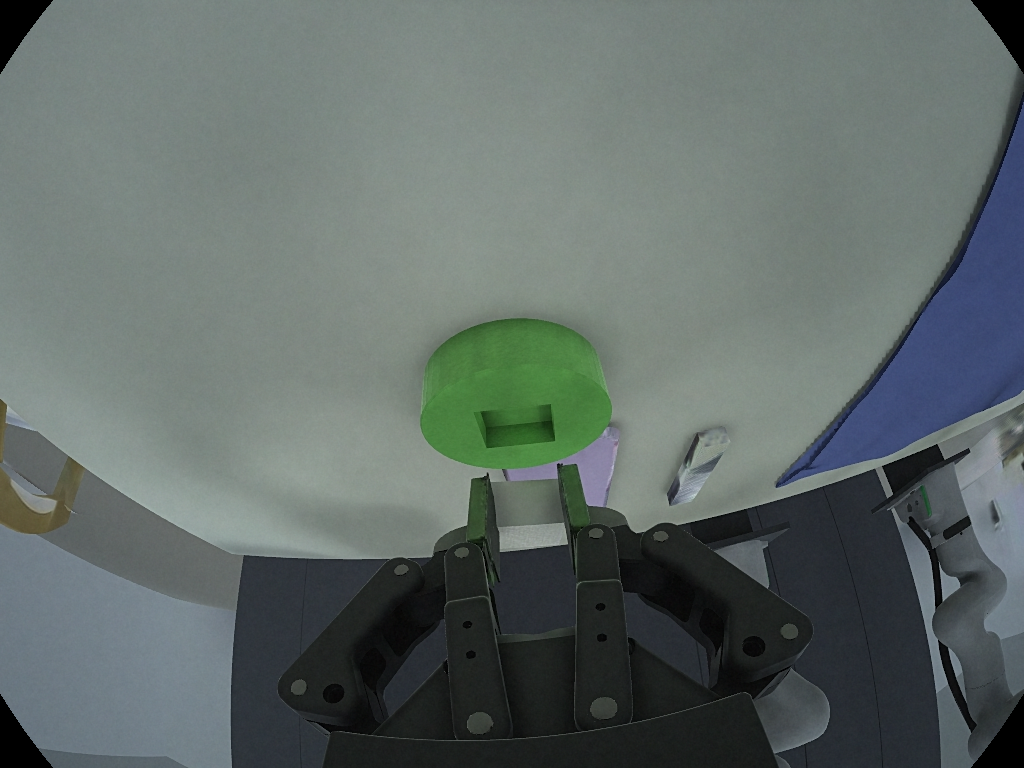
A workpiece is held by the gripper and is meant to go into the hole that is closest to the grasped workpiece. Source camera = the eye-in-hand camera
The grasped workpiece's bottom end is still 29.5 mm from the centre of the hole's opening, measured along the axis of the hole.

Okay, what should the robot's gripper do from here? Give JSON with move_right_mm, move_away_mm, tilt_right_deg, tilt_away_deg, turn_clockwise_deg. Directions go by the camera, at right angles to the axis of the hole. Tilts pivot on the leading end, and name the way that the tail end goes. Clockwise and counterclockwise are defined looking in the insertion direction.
{"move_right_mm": 0.0, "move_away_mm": -9.3, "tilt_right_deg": -1, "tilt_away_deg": 3, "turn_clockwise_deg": -8}
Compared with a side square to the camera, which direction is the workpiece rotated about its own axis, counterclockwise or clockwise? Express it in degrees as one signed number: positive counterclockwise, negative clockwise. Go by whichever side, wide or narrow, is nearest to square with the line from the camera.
-7
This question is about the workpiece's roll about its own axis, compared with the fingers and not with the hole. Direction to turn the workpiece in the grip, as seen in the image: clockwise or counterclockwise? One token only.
counterclockwise
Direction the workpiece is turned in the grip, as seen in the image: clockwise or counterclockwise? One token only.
clockwise
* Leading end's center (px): (523, 494)
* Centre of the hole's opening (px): (517, 427)
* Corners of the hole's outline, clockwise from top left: (473, 412), (555, 403), (554, 441), (484, 448)
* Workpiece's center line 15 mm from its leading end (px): (526, 525)
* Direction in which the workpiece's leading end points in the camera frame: [-0.08, -0.75, 0.65]
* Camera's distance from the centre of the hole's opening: 19.1 cm
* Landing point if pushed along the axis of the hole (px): (518, 437)
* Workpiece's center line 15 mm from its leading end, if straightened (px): (526, 526)
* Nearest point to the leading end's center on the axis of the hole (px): (522, 486)
